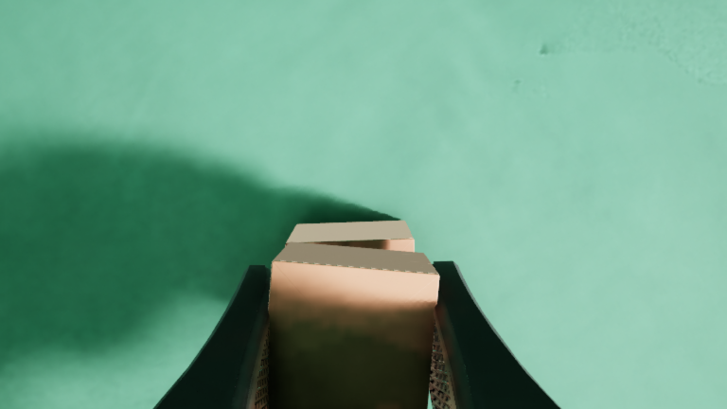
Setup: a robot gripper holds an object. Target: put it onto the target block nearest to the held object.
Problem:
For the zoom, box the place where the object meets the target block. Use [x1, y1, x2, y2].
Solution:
[250, 139, 520, 409]
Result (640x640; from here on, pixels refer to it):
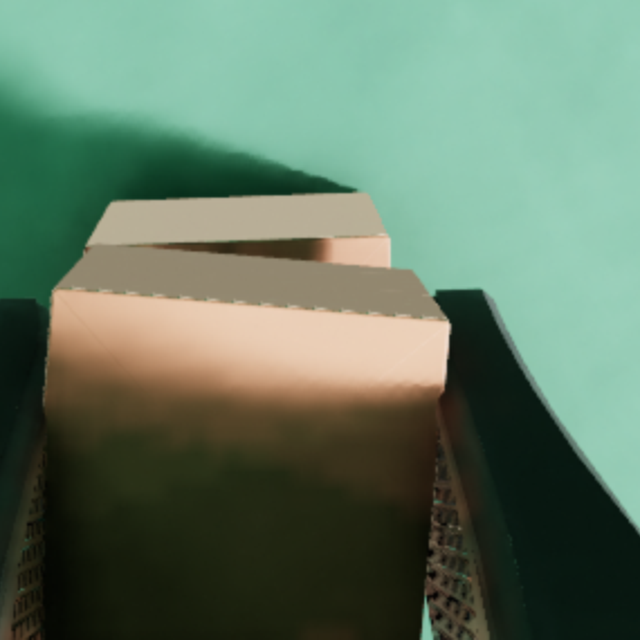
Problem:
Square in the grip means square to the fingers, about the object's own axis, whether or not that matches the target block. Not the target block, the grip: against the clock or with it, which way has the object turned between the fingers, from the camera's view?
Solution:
with
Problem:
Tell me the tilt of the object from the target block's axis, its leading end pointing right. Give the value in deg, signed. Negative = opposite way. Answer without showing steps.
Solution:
0
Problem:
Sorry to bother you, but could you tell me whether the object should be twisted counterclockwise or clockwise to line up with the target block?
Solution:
Counterclockwise
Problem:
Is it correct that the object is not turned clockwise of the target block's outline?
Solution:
No
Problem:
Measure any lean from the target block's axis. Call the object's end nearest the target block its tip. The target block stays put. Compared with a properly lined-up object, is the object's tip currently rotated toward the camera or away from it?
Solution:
The tip is rotated 4° away from the camera.
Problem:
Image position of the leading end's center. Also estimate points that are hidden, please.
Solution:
(241, 409)
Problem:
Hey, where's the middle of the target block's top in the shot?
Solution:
(242, 385)
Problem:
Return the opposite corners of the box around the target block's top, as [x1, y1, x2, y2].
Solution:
[81, 233, 399, 533]
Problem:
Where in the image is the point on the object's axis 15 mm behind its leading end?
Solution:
(238, 447)
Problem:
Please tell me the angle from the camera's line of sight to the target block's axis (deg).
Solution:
15
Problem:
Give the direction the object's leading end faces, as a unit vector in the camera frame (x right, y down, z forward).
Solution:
[0.00, -0.06, 1.00]
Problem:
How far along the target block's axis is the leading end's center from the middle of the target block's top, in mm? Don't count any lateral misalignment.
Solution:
8.5 mm
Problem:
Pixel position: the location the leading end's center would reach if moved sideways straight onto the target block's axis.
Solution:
(241, 409)
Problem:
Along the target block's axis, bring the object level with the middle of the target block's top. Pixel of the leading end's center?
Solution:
(241, 385)
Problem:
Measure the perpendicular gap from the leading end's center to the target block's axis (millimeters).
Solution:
0.1
